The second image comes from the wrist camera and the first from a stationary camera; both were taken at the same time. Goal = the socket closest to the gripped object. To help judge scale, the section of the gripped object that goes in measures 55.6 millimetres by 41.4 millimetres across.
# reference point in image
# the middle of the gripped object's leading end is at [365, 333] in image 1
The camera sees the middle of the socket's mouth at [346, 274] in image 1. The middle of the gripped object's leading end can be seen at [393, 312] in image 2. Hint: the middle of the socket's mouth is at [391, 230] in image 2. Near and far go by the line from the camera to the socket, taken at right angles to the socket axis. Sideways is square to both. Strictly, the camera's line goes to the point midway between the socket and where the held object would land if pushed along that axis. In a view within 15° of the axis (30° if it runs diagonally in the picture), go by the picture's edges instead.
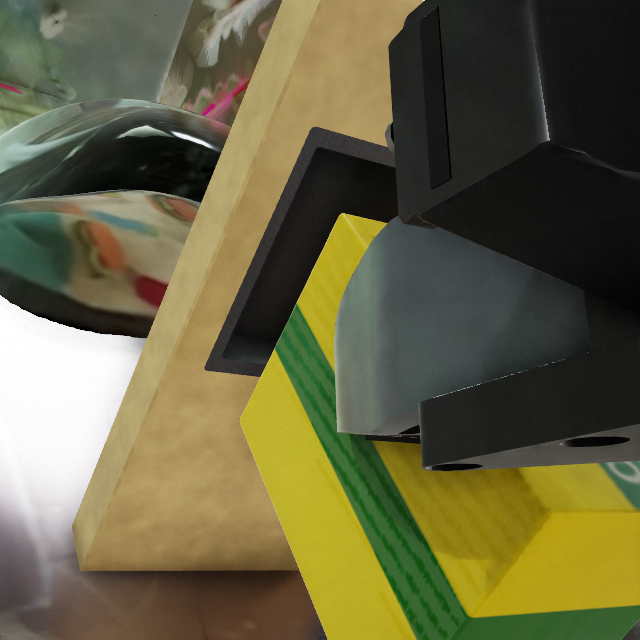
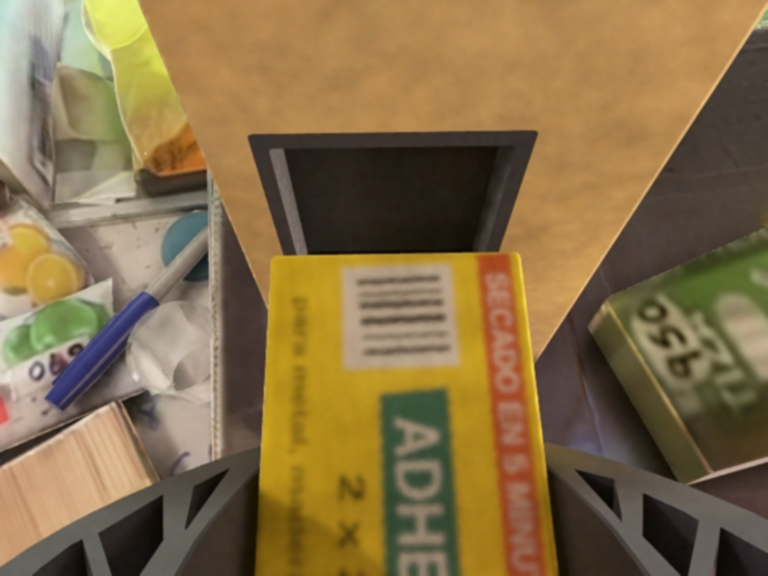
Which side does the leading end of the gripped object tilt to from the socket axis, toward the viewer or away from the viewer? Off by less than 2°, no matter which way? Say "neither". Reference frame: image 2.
neither
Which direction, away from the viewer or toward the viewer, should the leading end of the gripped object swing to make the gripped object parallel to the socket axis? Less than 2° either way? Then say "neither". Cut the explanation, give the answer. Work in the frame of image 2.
neither
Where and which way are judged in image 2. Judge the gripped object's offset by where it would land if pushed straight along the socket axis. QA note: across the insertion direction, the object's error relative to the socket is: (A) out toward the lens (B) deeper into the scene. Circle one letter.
B
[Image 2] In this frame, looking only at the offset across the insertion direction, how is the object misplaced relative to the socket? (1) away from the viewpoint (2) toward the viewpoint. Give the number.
1
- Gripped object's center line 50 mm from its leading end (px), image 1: [474, 504]
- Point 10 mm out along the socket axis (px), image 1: [362, 299]
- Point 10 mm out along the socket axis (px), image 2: [392, 273]
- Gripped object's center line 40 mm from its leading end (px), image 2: [404, 518]
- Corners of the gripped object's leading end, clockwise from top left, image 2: [270, 254], [518, 243], [477, 351], [309, 358]
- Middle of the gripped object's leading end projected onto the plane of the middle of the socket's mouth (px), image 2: [392, 240]
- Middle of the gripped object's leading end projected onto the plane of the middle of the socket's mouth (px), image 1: [338, 290]
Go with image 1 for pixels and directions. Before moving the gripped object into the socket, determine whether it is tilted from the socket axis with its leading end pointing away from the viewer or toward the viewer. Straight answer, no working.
Toward
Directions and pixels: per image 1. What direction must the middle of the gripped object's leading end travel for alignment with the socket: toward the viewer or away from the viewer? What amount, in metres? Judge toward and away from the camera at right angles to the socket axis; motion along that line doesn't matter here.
Toward, 0.003 m
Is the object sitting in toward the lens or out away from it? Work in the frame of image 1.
out
